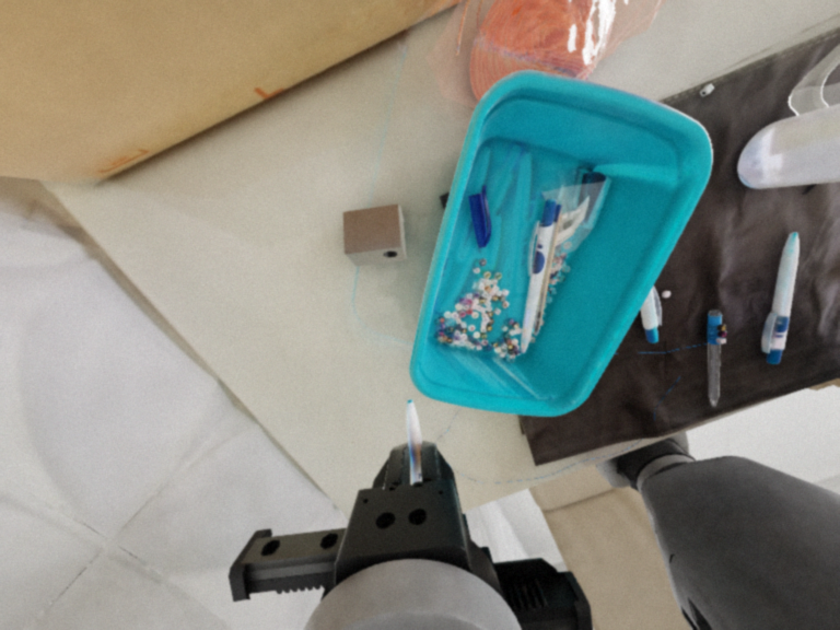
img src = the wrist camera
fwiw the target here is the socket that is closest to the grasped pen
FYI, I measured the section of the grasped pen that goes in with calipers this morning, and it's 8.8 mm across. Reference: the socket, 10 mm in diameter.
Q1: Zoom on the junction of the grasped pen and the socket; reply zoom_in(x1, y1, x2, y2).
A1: zoom_in(260, 200, 520, 460)
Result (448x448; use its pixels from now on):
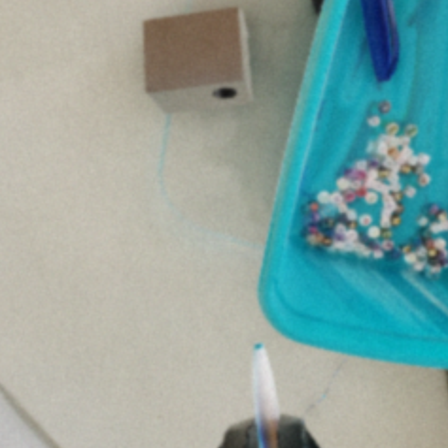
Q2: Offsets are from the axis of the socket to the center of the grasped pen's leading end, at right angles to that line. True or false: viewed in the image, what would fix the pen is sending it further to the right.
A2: False
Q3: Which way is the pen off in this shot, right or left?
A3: It's off to the right.
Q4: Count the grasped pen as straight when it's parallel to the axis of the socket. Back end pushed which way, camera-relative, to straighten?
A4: Toward the camera.
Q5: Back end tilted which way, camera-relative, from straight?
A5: Away from the camera.
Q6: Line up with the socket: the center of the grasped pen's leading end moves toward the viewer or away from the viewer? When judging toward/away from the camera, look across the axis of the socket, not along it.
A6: Toward
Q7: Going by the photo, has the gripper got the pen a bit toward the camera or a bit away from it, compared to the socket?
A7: A bit away from the camera, 6.2 mm.
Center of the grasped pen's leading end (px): [258, 343]
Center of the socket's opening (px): [224, 93]
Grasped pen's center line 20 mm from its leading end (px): [264, 395]
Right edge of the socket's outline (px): [237, 92]
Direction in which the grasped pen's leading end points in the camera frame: [-0.11, -0.99, -0.03]
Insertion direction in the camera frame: [-0.09, -0.98, 0.20]
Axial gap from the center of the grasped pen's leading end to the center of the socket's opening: 9.97 cm
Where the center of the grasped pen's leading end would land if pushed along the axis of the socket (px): [239, 99]
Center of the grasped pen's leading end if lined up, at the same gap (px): [242, 347]
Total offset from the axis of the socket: 0.85 cm
